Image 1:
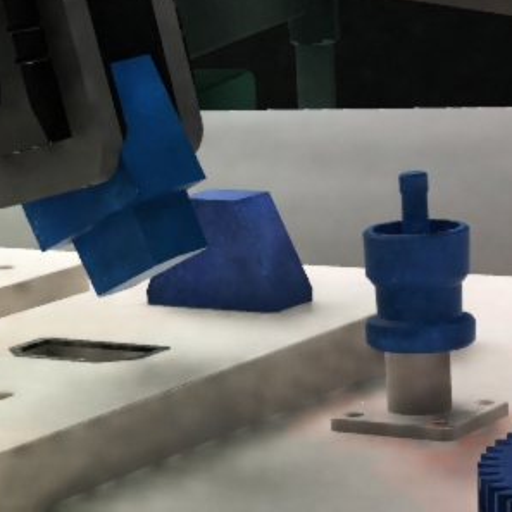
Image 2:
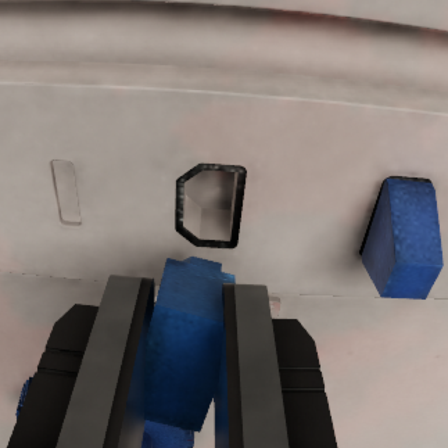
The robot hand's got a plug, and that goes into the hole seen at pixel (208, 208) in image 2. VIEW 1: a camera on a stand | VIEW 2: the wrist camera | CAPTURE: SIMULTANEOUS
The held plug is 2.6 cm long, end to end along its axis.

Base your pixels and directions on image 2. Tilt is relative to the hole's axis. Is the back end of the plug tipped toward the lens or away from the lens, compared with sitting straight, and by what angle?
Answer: Toward the lens, 25°

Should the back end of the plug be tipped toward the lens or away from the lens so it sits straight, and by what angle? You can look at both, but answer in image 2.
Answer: Away from the lens, 25°

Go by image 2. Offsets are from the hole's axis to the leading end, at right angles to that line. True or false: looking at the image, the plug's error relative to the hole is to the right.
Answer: False

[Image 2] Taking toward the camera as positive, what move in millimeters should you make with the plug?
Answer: 13 mm
